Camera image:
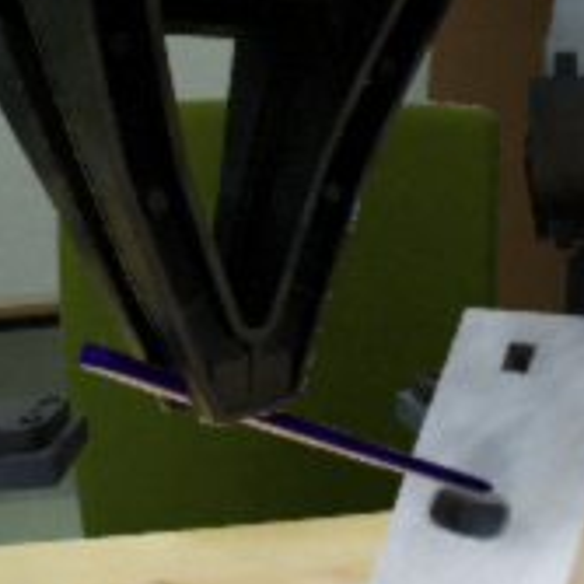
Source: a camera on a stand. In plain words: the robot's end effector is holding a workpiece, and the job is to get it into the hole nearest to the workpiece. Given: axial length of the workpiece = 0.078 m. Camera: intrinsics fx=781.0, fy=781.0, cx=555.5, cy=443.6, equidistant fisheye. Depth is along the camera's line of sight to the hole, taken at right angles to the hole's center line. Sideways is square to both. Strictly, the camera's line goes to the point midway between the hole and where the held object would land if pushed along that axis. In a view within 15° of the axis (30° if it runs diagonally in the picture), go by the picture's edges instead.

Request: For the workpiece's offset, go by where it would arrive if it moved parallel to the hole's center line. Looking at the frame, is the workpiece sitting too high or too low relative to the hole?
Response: Too high
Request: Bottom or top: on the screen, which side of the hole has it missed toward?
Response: top
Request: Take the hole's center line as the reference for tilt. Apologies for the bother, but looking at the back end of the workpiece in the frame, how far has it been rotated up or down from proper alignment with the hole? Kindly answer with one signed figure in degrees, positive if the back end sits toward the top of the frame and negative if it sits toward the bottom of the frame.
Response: -9°
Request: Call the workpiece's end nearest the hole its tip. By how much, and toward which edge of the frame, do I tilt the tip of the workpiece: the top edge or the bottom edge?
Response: 9° toward the bottom edge
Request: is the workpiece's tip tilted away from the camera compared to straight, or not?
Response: no
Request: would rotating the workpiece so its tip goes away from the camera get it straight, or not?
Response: yes
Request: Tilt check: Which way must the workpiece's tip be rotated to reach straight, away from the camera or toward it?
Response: The tip must be rotated 7° away from the camera.
